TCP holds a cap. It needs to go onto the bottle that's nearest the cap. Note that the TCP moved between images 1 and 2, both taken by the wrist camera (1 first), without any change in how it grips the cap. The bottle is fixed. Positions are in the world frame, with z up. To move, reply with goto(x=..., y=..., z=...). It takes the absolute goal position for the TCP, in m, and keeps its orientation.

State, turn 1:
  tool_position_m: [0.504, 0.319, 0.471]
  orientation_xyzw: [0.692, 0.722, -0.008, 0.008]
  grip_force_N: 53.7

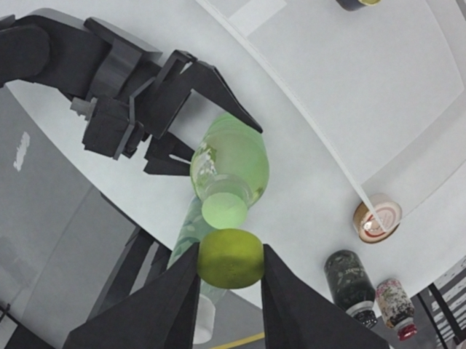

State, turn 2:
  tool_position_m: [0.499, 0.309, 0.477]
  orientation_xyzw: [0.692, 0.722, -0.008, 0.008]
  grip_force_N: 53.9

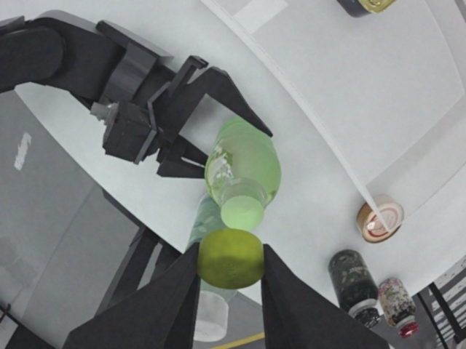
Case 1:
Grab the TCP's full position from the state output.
[0.499, 0.309, 0.477]

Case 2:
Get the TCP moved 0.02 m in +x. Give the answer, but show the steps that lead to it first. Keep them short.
Now at [0.499, 0.309, 0.477]
Move by [0.020, 0.000, 0.000]
x: 0.499 + 0.020 = 0.519
y: 0.309 + 0.000 = 0.309
z: 0.477 + 0.000 = 0.477
Final answer: goto(x=0.519, y=0.309, z=0.477)

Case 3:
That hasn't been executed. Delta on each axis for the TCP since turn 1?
[-0.005, -0.010, 0.006]
